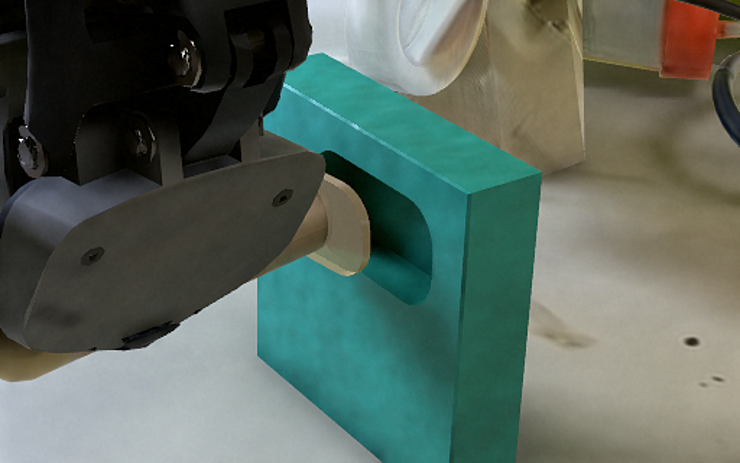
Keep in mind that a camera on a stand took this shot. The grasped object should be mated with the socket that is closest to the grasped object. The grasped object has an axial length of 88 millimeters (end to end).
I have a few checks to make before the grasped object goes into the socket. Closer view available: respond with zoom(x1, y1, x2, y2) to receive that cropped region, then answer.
zoom(180, 50, 520, 390)
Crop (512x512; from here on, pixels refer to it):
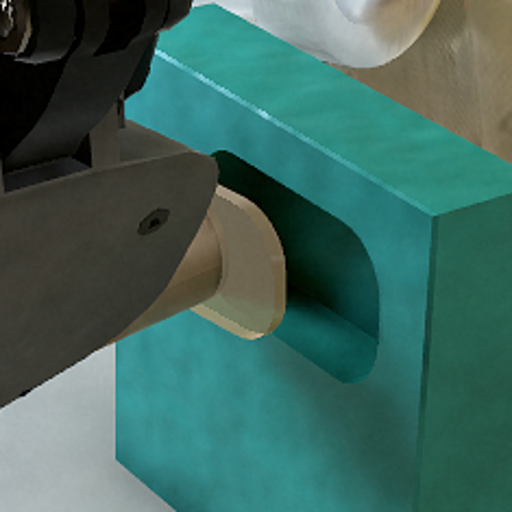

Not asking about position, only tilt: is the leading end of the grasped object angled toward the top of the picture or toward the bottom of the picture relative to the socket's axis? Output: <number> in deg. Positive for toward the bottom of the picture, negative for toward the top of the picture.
-6.2

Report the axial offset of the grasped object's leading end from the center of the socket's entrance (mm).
5.5 mm

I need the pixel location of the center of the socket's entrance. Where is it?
(283, 264)

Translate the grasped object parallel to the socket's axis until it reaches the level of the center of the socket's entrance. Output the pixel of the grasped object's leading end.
(223, 226)

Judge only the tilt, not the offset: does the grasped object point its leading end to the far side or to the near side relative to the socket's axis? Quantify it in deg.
Far side, 4.4°

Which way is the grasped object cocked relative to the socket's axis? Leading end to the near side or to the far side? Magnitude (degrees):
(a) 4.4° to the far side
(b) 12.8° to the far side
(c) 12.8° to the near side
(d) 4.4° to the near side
a

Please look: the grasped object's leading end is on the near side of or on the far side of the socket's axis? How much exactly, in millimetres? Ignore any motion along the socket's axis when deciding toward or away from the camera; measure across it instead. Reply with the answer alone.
Far side, 12.5 mm

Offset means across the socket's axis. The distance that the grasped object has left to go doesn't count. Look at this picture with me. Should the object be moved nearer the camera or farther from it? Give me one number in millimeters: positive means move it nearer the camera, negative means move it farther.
+12.5 mm

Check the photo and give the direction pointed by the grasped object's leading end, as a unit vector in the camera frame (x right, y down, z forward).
[0.73, -0.34, 0.59]

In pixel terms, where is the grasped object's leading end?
(190, 235)
